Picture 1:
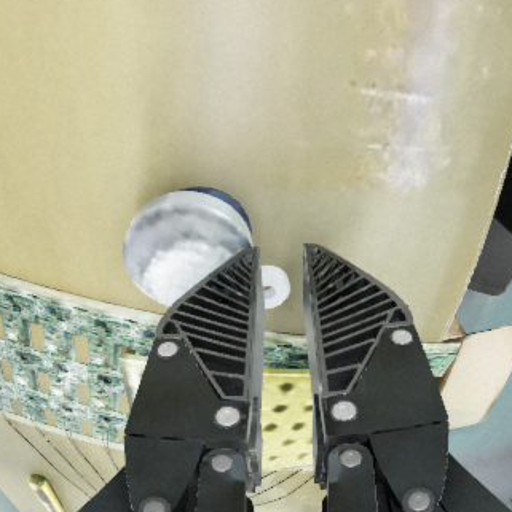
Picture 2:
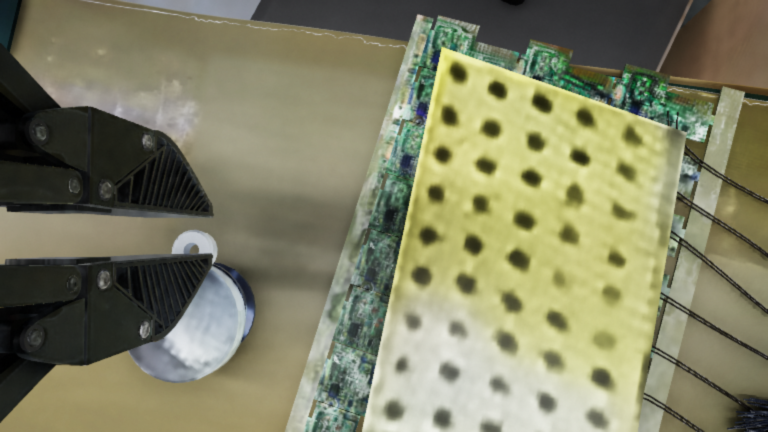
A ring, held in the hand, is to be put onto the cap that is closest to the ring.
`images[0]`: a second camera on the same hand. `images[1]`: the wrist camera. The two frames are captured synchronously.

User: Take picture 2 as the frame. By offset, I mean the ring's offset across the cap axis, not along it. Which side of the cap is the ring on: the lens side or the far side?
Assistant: the lens side
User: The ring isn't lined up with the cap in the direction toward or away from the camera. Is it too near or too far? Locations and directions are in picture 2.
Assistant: Too near
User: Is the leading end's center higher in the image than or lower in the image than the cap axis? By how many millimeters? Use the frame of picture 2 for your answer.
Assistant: 26 mm higher
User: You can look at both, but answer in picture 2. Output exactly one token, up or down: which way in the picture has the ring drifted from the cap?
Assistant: up
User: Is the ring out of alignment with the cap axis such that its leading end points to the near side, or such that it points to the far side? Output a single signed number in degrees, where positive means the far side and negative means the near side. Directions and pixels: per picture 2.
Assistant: 0
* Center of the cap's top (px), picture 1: (186, 262)
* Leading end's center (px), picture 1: (265, 284)
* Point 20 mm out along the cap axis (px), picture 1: (180, 298)
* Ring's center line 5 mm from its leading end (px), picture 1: (266, 292)
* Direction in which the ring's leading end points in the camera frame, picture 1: [-0.06, -0.33, 0.94]
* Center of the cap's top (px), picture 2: (178, 321)
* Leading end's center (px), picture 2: (197, 251)
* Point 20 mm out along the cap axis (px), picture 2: (151, 326)
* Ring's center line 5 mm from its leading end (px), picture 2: (191, 250)
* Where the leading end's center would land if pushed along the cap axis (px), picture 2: (202, 252)
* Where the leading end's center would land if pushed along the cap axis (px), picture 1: (264, 276)
